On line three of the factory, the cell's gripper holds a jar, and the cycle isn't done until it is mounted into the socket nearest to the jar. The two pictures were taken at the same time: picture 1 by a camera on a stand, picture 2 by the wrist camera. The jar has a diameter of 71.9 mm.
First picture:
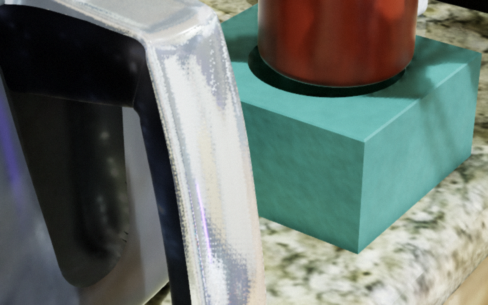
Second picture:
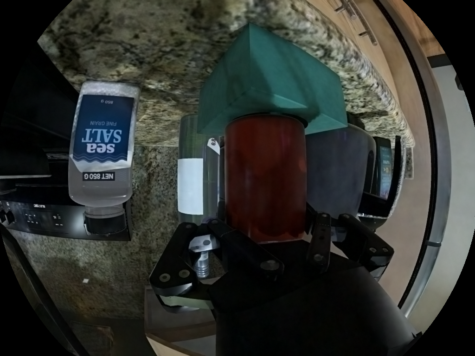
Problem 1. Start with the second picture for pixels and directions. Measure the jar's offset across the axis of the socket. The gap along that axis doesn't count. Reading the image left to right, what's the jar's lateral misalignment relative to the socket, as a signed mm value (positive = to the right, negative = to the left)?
-4.3 mm
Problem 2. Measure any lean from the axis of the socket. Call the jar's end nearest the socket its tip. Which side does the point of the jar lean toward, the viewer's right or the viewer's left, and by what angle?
The viewer's left, 2°
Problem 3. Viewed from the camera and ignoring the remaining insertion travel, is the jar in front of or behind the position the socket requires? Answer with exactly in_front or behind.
in_front
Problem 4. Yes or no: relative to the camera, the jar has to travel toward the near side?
No
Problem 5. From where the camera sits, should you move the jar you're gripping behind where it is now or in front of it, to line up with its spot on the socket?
Behind
